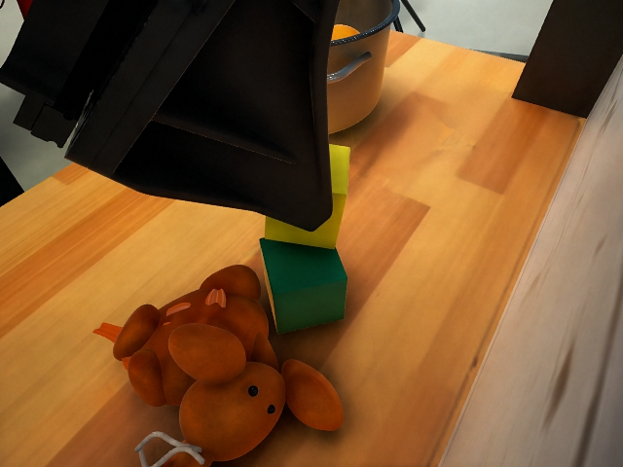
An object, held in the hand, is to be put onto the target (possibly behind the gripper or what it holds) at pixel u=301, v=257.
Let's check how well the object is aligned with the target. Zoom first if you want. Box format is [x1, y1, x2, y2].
[220, 140, 440, 360]
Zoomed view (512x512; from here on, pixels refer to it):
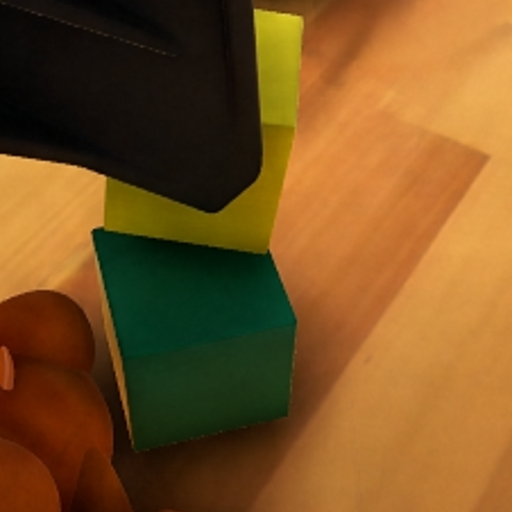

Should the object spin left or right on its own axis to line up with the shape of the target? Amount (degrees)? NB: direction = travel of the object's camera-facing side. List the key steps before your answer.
Across its leading end, its midline runs from (116, 172) to (272, 196)
Matched to the target, that would run from (116, 192) to (268, 176)
So it's rolled about 20° left
Answer: right, 20°

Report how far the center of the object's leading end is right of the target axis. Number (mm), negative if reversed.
1.3

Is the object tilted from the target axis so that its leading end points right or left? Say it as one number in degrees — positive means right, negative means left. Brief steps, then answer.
Leading end at (194, 184)
10 mm back along its center line: (200, 143)
If it were straight, that would be at (193, 143)
The difference has a component of 7.1 px right
At about 5.8 px/mm, that's 7.1 / 5.8 = 1.2 mm
Its top leans asin(1.2 / 10) = 7° that way, so its leading end points left
Answer: -7

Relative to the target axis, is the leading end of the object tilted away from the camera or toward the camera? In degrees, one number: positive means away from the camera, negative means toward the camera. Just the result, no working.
-1

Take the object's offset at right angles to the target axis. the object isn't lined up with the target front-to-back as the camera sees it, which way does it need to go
forward, toward the camera

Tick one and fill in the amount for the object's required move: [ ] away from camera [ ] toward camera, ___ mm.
Toward camera, 18.0 mm
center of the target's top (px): (190, 272)
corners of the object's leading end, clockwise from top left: (129, 119), (276, 142), (267, 256), (102, 231)
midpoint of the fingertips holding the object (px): (225, 119)
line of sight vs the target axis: 40°
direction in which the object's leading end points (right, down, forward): [-0.11, 0.68, 0.72]
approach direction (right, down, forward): [0.01, 0.68, 0.74]
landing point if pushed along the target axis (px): (194, 196)
